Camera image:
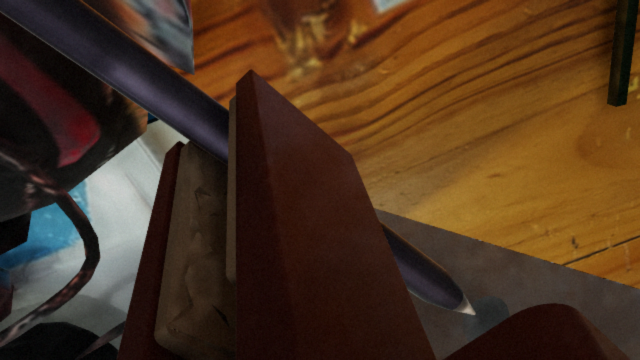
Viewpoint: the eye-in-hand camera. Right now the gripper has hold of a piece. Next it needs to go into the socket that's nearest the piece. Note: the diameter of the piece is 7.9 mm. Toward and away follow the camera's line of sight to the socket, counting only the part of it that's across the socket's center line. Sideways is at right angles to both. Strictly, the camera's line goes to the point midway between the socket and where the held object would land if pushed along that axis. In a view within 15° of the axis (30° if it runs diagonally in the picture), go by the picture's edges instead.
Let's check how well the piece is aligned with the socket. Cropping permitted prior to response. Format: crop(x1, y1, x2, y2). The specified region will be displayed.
crop(380, 170, 570, 360)
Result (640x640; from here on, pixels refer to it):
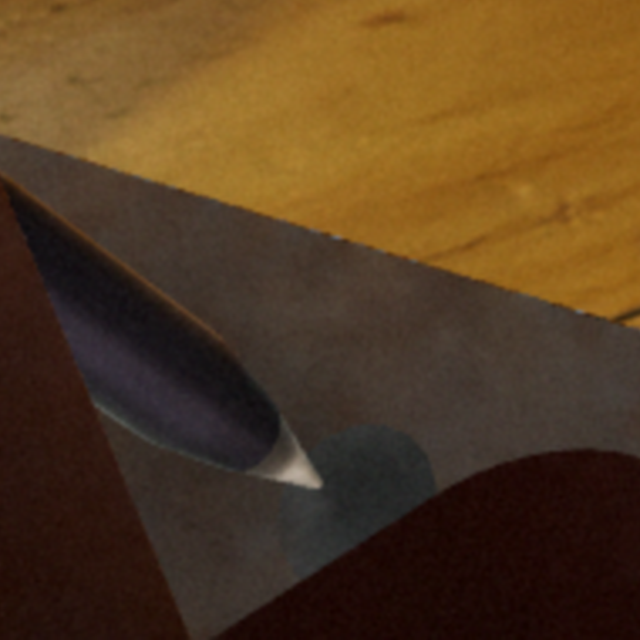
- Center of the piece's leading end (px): [316, 483]
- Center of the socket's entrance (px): [354, 506]
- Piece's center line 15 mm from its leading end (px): [190, 393]
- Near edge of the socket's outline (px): [413, 554]
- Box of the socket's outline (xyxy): [277, 424, 434, 590]
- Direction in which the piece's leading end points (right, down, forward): [0.68, 0.50, 0.54]
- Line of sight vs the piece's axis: 38°
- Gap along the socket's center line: 0.006 m
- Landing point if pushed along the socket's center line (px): [367, 523]
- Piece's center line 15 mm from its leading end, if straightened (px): [187, 378]
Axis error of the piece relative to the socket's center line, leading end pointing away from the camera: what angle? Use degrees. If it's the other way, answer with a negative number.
4
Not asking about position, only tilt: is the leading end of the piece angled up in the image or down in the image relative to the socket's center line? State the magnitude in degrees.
2° up
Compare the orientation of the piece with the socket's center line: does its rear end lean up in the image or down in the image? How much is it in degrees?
2° down
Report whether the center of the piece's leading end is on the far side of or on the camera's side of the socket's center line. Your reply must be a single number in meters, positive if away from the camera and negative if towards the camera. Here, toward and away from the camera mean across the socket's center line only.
-0.002
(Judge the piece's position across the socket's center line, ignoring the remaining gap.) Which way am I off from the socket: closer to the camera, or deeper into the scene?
Closer to the camera.
